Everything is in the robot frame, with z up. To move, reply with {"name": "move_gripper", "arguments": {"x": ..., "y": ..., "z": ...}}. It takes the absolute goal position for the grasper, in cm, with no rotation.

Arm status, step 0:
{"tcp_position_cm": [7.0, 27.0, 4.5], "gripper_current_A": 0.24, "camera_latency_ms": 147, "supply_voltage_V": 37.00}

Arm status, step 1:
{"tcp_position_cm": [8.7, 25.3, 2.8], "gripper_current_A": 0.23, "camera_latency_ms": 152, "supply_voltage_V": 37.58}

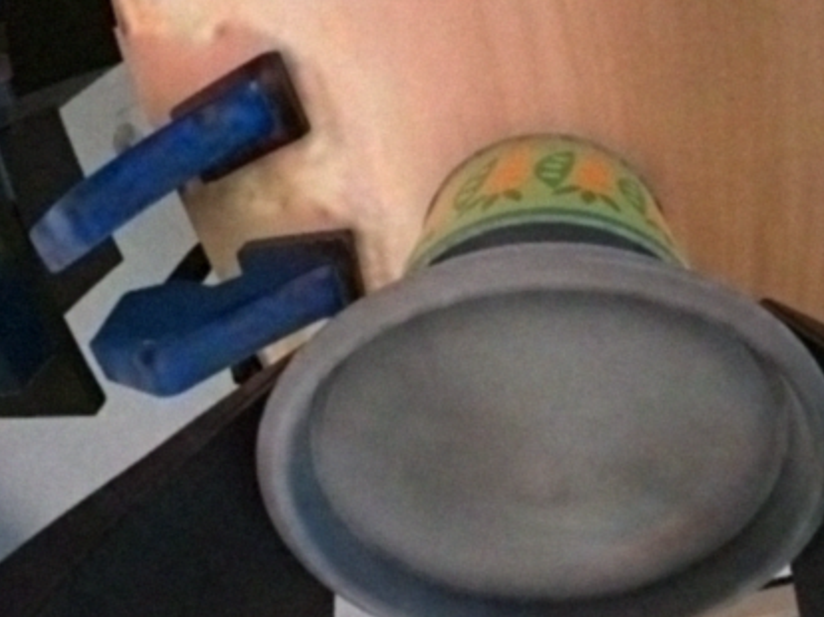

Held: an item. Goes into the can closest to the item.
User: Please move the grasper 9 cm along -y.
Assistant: {"name": "move_gripper", "arguments": {"x": 8.7, "y": 16.3, "z": 2.8}}
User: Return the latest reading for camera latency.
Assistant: 152 ms
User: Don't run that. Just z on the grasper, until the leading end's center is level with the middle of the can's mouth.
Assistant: {"name": "move_gripper", "arguments": {"x": 8.7, "y": 25.3, "z": -0.5}}
